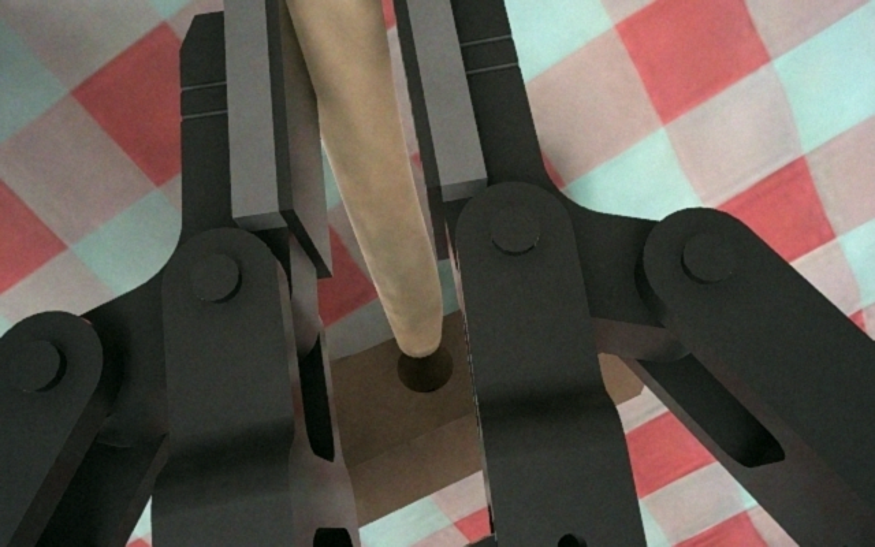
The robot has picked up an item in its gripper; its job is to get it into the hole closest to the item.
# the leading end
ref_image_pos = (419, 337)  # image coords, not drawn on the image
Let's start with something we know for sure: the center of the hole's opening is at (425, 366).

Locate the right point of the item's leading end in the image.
(441, 332)

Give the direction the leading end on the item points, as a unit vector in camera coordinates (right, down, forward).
[0.06, 0.47, 0.88]

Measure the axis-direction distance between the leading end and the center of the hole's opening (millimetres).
6.6 mm

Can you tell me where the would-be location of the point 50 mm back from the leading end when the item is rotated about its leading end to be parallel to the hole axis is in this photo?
(399, 233)

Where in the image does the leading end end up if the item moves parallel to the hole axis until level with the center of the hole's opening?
(421, 347)

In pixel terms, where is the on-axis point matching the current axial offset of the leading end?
(423, 356)

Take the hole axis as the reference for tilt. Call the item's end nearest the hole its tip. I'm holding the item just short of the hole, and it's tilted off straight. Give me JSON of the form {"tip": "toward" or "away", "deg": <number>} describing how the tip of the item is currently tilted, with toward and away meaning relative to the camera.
{"tip": "away", "deg": 4.3}

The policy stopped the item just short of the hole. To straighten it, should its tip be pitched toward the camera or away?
Its tip should be pitched toward the camera.

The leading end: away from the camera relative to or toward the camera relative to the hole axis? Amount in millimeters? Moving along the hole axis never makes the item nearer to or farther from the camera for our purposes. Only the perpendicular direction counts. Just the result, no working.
away, 6.1 mm

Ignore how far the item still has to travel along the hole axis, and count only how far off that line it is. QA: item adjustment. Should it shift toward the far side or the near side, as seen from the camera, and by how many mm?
Near side, 6.1 mm
